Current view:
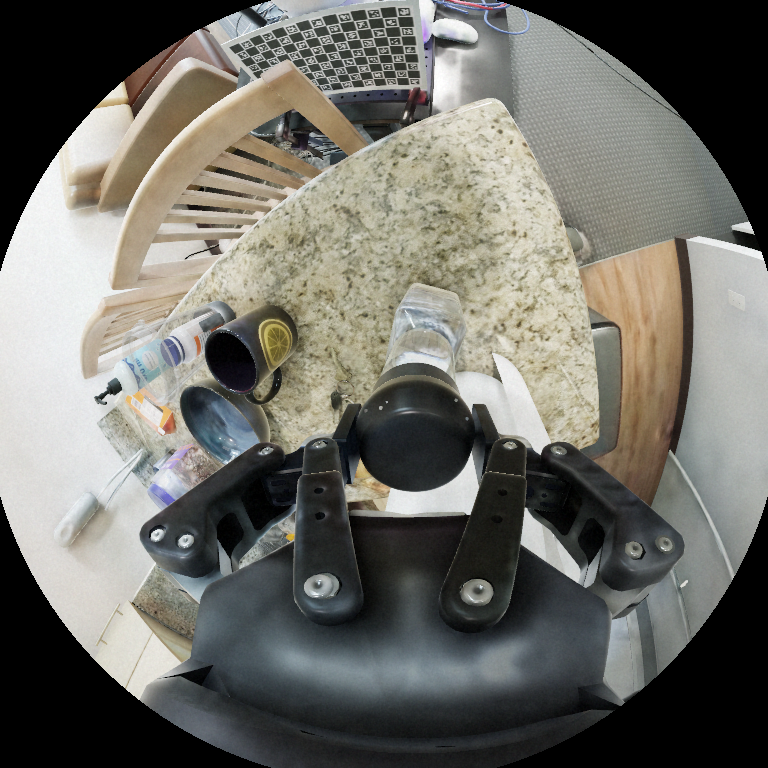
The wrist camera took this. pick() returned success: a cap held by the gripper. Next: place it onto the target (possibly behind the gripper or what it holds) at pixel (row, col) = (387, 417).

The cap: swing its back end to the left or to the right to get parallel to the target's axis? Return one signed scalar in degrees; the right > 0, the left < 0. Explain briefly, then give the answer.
Leading end at (415, 404)
30 mm back along its center line: (414, 439)
If it were straight, that would be at (408, 442)
The difference has a component of 5.6 px to the right
At about 2.29 px/mm, that's 5.6 / 2.29 = 2.4 mm
Its back end leans asin(2.4 / 30) = 5° that way, so its leading end points to the left
Answer: -5

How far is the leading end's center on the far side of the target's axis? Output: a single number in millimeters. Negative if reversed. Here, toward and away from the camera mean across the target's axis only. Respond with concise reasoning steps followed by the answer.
Leading end at (415, 404), target at (417, 387)
Gap along the axis ≈ 16.4 mm
Pushed straight on, it lands at (418, 388)
Its miss has a component of 0.5 px further from the camera
Scale that way ≈ 1.49 px/mm
Offset = 0.5 / 1.49 = 0.3 mm
Answer: 0.3

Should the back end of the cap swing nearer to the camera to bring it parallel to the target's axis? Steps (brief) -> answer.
If it were straight, the cap would be seen about 35° from end-on
It's seen about 31° from end-on
Its back end leans 35 - 31 = 4° nearer to the camera, so its leading end points further from the camera
Answer: No
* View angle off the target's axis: 31°
